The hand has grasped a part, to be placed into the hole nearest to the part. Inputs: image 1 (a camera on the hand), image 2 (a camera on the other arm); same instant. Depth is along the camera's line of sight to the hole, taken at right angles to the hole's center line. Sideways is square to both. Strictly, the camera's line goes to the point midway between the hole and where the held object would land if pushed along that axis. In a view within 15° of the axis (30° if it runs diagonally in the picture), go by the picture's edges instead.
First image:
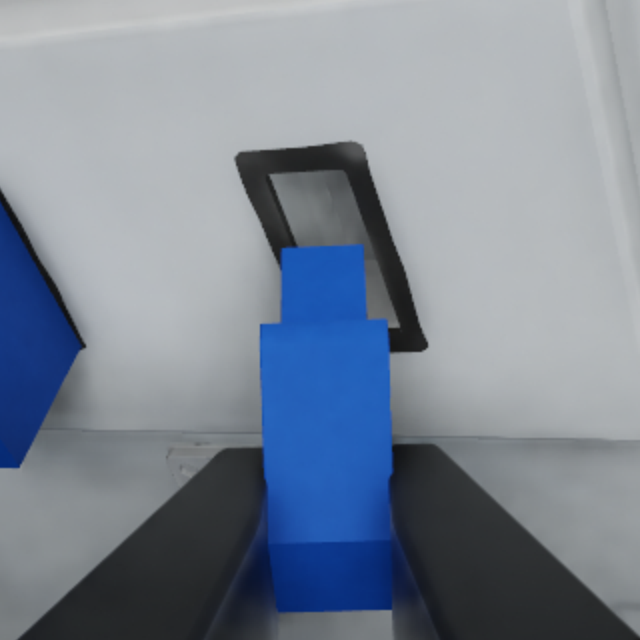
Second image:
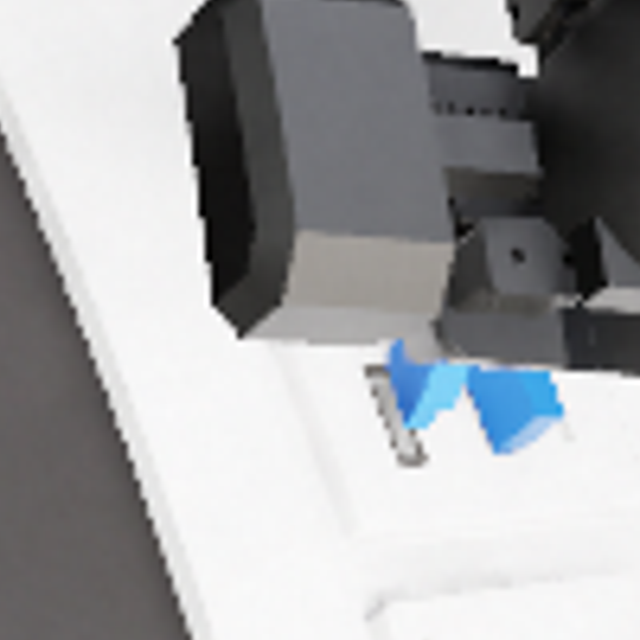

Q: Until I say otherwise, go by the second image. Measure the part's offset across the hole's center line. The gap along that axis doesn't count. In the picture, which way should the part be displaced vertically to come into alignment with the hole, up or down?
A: Down
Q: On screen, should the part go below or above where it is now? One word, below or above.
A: below
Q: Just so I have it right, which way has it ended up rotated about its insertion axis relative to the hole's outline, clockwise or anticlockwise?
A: Clockwise
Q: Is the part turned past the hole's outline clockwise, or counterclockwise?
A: clockwise
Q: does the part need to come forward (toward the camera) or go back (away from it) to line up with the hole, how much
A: forward, 1.2 mm
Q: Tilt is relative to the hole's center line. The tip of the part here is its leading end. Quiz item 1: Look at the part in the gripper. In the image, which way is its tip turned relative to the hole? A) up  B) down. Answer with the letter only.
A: B
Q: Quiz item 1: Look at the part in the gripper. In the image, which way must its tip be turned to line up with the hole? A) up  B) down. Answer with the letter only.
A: A
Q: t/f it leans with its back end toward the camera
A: true
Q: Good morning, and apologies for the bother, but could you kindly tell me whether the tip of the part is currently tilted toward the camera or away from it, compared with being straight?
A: Away
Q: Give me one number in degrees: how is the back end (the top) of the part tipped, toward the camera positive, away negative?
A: +12°
